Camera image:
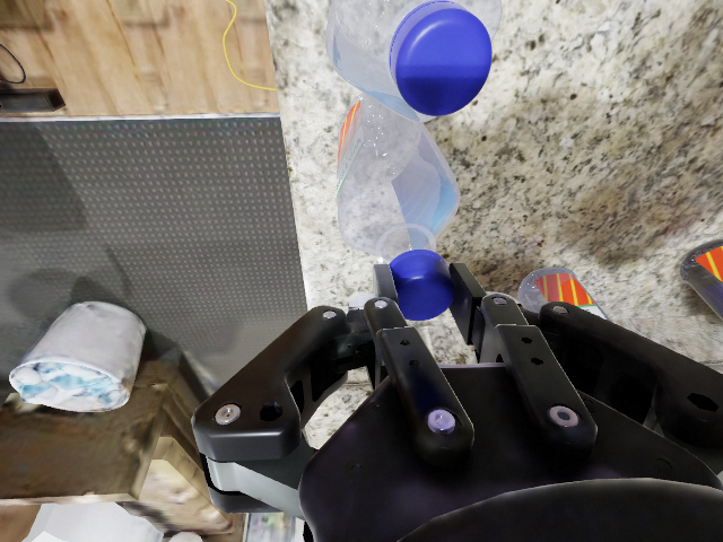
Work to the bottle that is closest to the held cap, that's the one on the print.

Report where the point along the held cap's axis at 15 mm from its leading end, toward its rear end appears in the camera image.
x=421, y=295

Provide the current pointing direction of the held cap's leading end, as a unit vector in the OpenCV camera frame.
[-0.03, -0.63, 0.78]

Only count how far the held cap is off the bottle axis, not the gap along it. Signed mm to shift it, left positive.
2.1 mm

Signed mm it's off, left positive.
-2.1 mm

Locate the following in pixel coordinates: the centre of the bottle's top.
x=410, y=267

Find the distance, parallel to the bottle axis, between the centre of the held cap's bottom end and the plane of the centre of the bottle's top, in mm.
6.1 mm

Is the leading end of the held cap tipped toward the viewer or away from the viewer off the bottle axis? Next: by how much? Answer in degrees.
Away, 5 deg

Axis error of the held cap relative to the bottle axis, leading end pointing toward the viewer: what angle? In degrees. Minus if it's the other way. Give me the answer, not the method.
-5

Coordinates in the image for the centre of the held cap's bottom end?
x=416, y=274

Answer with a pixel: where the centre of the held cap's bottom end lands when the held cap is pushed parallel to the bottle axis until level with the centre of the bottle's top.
x=414, y=266
